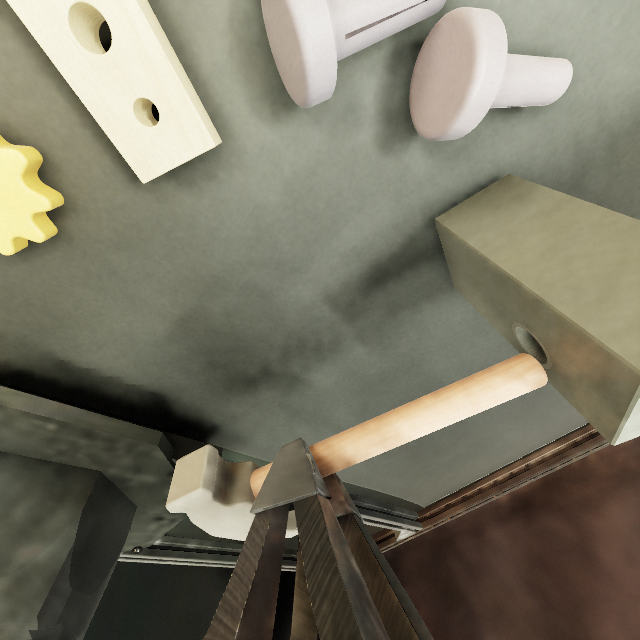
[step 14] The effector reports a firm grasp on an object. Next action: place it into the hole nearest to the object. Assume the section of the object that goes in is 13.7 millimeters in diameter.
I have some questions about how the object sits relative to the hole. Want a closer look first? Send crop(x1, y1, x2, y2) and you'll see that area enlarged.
crop(360, 210, 620, 470)
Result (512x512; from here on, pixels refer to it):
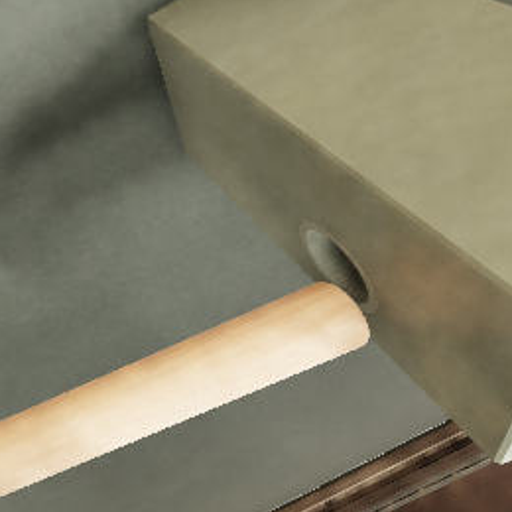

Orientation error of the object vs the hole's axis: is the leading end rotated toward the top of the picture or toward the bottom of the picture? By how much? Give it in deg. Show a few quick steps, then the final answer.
Leading end at (346, 310)
50 mm back along its center line: (109, 411)
If it were straight, that would be at (113, 416)
The difference has a component of 6.7 px toward the top of the picture
At about 5.2 px/mm, that's 6.7 / 5.2 = 1.3 mm
Its tail end leans asin(1.3 / 50) = 1° that way, so its leading end points toward the bottom of the picture
Final answer: Down, 1 deg

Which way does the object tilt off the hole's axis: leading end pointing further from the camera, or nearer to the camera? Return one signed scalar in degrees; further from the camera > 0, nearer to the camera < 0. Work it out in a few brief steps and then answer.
If it were straight, the object would be seen about 73° from end-on
It's seen about 69° from end-on
Its tail end leans 73 - 69 = 4° nearer to the camera, so its leading end points further from the camera
Final answer: +4

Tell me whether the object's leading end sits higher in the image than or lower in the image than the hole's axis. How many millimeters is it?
Lower, 8.2 mm

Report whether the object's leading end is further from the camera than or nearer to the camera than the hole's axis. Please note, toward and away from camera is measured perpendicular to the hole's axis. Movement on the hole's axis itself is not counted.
Nearer

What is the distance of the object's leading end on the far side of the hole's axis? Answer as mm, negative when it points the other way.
-4.9

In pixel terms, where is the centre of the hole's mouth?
(335, 266)

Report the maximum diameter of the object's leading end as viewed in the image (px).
78 px

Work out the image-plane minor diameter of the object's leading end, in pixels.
27 px

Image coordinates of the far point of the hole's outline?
(323, 273)

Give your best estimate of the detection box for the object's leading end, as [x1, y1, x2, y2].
[321, 278, 374, 342]

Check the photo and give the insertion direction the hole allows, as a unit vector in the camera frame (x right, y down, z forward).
[0.85, -0.49, -0.21]

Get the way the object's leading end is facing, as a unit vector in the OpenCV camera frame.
[0.88, -0.45, -0.15]

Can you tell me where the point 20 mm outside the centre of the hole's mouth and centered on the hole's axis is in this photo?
(243, 310)

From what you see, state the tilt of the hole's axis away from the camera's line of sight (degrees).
72 deg

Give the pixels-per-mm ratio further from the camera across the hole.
1.7

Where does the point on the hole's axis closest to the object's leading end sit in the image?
(312, 277)

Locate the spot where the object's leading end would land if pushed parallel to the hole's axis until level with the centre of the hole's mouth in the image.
(372, 298)
